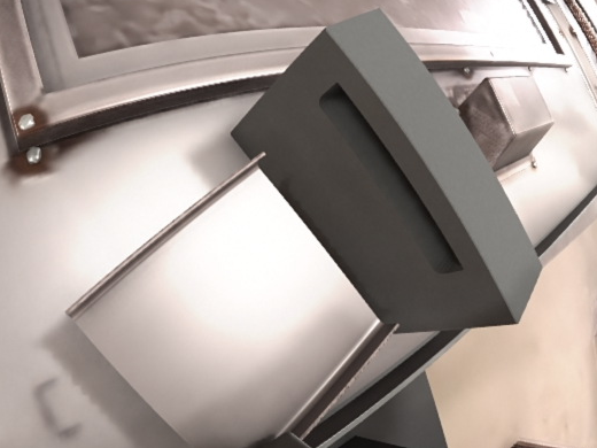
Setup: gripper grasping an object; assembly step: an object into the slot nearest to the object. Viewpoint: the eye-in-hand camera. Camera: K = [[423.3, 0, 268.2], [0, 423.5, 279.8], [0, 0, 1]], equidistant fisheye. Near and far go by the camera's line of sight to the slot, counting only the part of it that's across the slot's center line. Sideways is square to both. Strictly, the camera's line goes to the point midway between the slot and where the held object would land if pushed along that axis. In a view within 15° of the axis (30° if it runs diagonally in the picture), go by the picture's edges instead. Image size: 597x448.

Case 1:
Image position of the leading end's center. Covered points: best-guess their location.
(328, 244)

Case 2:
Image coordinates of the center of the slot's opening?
(393, 184)

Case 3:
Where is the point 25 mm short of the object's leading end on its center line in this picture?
(281, 290)

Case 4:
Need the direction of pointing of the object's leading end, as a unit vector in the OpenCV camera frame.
[0.68, -0.64, 0.36]

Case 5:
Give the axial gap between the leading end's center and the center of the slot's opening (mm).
28.4

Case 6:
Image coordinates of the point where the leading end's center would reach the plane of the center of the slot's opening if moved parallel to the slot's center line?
(370, 203)

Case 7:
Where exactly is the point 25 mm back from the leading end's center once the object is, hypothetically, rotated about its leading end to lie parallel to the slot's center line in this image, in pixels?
(282, 289)

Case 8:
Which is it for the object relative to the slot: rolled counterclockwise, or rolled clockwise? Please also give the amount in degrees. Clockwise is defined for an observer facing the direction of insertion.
2° counterclockwise

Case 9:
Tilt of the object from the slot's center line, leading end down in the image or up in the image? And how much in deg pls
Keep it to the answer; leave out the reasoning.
0°

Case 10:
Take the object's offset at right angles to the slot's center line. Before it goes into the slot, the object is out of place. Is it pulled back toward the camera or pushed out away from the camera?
Pushed out

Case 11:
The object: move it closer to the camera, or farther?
Closer

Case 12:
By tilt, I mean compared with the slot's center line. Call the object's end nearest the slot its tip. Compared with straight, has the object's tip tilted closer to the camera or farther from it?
Closer to the camera.

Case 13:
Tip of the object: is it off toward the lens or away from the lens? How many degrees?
Toward the lens, 4°

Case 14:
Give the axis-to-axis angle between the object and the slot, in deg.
4
